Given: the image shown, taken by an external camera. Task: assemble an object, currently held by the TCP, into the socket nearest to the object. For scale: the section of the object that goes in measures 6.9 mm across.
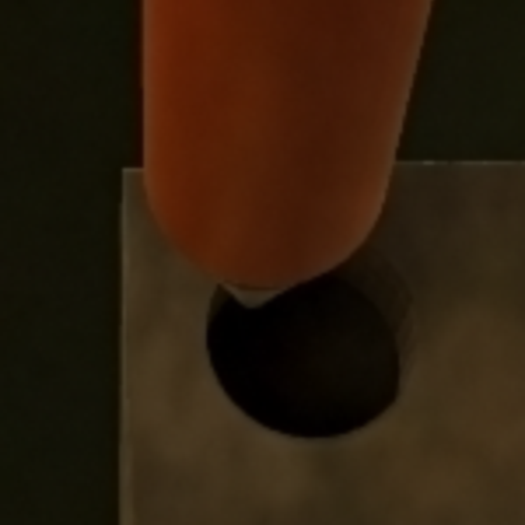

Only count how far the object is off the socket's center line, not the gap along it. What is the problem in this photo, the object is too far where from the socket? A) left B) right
A
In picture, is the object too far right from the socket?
No
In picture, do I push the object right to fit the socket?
Yes
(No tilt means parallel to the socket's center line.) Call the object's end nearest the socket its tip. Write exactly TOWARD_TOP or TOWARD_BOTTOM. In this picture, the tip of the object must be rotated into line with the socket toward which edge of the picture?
TOWARD_TOP
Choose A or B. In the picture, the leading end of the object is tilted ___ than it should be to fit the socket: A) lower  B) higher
A
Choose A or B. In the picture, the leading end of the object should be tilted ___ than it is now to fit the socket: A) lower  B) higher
B
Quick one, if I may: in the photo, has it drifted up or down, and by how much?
Up, 2 mm
